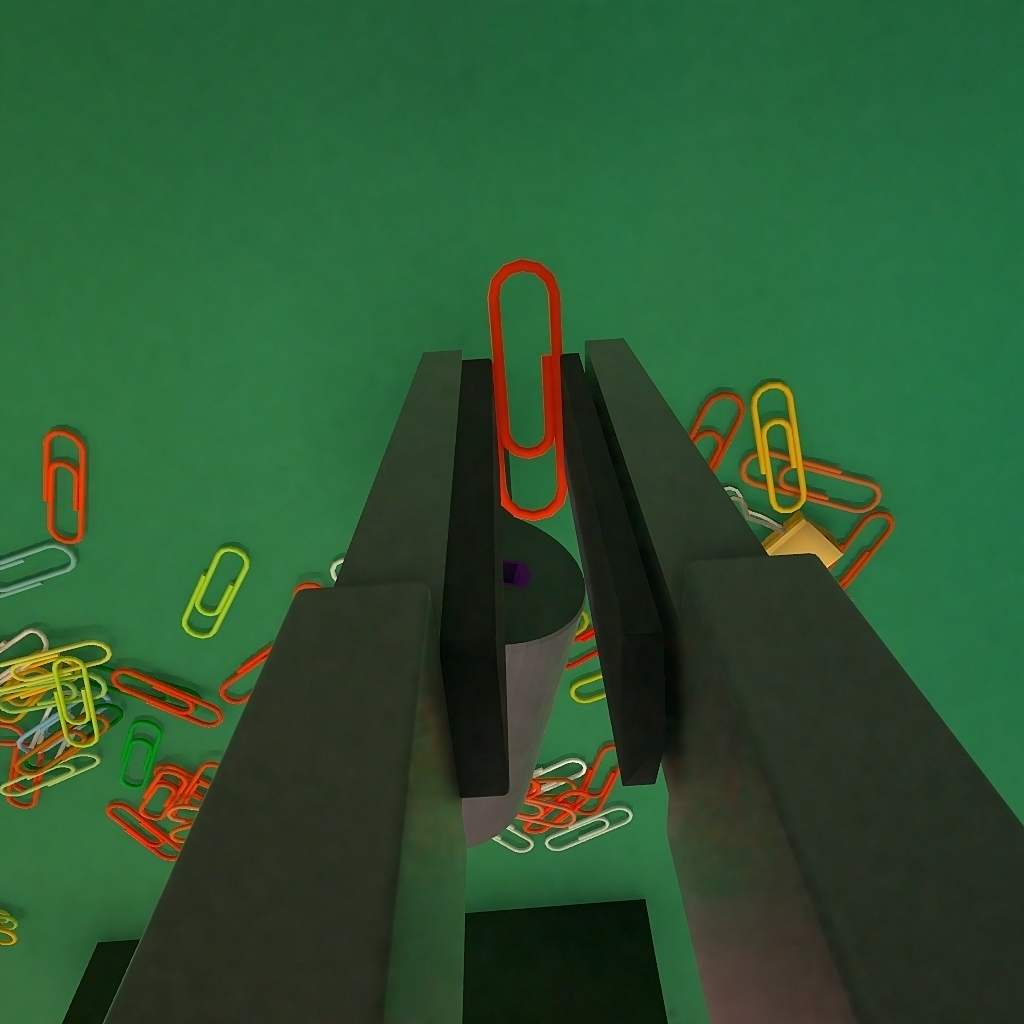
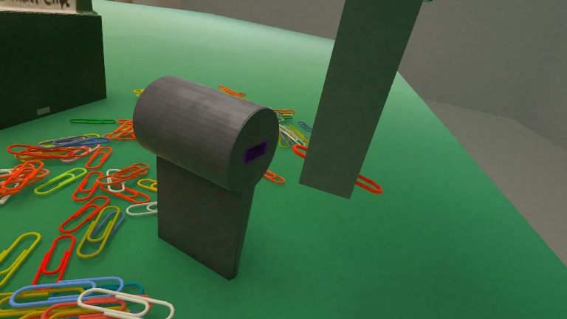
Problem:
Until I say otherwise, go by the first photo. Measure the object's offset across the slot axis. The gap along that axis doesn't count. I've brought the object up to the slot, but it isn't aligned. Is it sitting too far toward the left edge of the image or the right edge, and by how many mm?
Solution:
The right edge, 5.4 mm
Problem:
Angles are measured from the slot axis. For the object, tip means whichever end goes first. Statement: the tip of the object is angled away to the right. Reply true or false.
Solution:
true
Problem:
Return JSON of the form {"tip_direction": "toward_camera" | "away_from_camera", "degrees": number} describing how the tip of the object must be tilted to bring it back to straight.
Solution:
{"tip_direction": "away_from_camera", "degrees": 10.8}
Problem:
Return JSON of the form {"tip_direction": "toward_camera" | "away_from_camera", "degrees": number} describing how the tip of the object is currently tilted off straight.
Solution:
{"tip_direction": "toward_camera", "degrees": 10.8}
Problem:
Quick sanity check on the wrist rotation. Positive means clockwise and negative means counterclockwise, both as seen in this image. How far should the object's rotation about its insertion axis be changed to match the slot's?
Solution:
-6.4°
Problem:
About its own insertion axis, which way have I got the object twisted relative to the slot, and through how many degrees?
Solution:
Clockwise, through 6.4 degrees.
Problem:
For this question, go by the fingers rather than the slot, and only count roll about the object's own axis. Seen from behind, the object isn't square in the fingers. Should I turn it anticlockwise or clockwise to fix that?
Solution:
anticlockwise
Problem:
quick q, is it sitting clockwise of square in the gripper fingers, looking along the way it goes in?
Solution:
yes
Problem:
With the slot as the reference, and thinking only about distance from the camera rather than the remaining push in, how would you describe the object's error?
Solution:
Closer to the camera than the target
